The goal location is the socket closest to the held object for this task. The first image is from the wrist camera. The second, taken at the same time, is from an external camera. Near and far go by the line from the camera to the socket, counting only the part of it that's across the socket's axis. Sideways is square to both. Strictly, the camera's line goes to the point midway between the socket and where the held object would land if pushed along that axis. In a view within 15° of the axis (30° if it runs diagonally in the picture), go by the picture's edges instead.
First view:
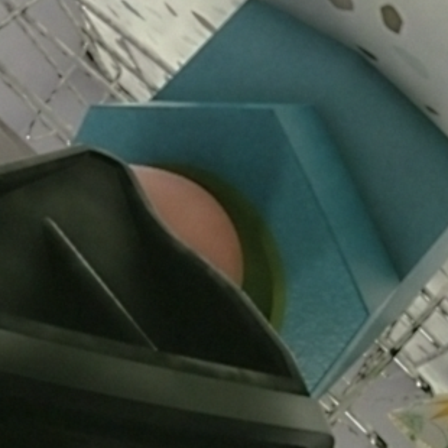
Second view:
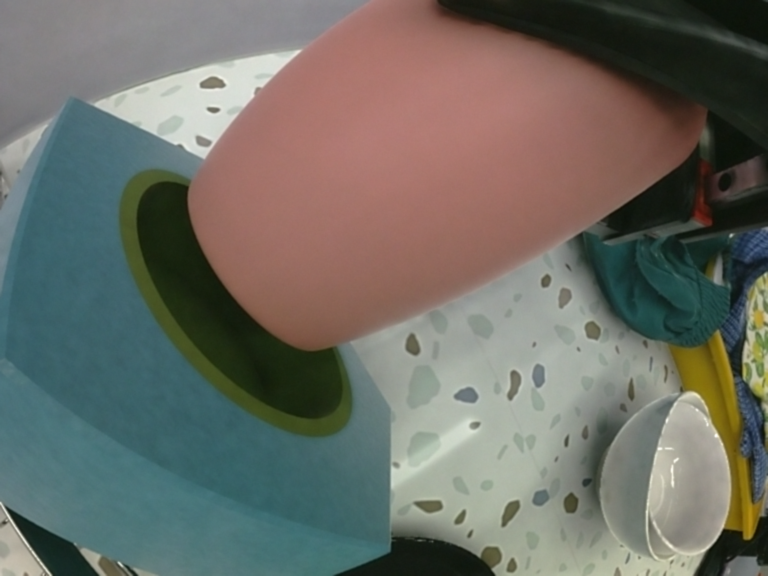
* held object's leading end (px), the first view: [162, 259]
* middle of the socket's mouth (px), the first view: [171, 285]
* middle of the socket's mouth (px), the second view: [252, 289]
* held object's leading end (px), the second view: [260, 261]
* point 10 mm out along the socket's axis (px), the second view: [285, 262]
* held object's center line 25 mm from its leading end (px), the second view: [343, 200]
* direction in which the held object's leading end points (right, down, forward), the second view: [-0.83, 0.55, 0.09]
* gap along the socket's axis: 0.003 m
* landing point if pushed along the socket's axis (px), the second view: [250, 269]
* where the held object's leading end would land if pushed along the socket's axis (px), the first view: [168, 256]
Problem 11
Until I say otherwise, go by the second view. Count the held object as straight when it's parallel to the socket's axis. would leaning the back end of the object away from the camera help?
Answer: yes
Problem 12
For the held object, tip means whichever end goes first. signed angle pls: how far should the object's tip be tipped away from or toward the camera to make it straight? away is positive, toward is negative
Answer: -2°
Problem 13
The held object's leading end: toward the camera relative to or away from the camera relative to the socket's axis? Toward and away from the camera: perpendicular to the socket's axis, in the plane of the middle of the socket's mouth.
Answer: away
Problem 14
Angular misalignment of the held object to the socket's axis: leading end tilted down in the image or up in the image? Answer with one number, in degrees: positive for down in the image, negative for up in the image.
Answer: -3
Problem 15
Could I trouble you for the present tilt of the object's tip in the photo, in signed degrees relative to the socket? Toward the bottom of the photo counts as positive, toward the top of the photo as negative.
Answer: -3°
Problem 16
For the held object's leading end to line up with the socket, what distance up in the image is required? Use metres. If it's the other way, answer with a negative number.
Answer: -0.004
